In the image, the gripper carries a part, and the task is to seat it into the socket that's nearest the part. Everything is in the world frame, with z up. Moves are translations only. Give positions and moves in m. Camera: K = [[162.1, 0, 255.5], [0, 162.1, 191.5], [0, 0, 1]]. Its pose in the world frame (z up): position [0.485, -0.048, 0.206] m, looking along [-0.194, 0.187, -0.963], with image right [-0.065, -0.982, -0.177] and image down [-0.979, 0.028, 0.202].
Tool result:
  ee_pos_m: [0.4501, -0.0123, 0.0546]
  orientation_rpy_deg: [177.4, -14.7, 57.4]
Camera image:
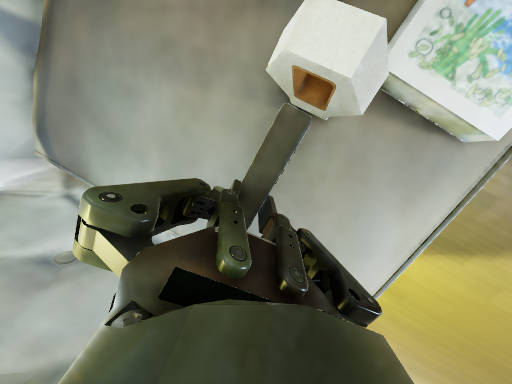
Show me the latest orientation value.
[177.4, -14.7, 57.4]

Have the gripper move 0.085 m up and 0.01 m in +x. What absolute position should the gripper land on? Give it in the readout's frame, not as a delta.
[0.4601, -0.0123, 0.1396]
